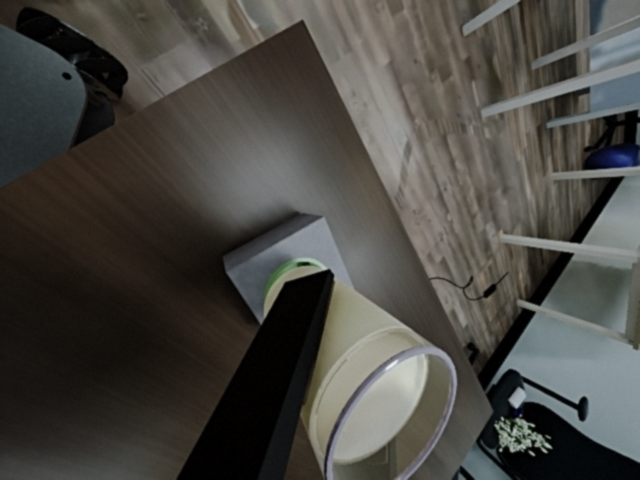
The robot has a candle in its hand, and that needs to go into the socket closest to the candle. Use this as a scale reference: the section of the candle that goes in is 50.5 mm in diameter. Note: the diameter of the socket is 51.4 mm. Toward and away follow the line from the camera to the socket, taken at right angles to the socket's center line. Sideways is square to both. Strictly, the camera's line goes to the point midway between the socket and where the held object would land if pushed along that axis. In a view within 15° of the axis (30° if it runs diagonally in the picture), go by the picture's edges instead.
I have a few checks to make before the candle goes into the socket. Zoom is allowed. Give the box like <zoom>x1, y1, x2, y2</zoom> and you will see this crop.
<zoom>140, 210, 410, 480</zoom>
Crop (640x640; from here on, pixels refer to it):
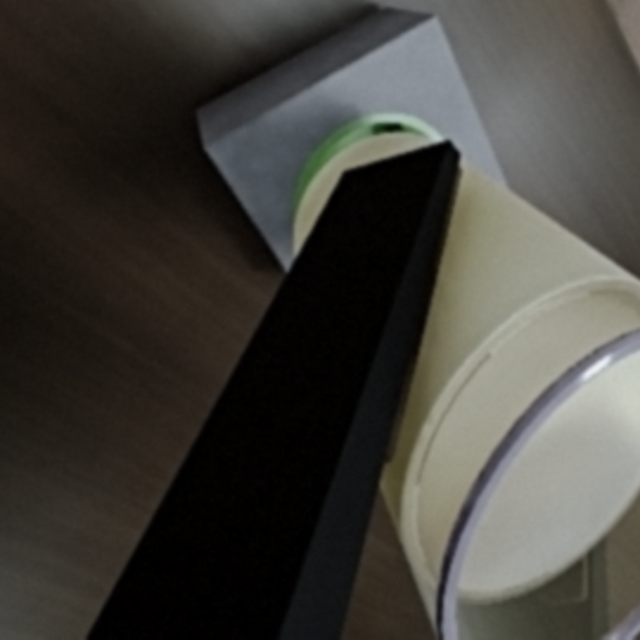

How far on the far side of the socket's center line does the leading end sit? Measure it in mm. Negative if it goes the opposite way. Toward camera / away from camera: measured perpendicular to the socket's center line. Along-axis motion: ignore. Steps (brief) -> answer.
Leading end at [385, 218], socket at [380, 196]
Gap along the axis ≈ 29.9 mm
Pushed straight in, it lands at [350, 178]
Its miss has a component of 33.9 px closer to the camera
Scale that way ≈ 2.63 px/mm
Offset = 33.9 / 2.63 = 12.9 mm
Final answer: -12.9

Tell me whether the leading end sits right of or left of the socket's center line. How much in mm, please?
3.2 mm left

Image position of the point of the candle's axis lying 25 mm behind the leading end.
[424, 267]

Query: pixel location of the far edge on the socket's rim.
[422, 242]

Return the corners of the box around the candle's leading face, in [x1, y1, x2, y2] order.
[292, 131, 464, 302]

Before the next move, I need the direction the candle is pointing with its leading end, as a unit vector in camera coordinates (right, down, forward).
[-0.43, -0.19, 0.89]

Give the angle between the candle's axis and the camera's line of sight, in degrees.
34

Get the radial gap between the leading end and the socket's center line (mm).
13.3
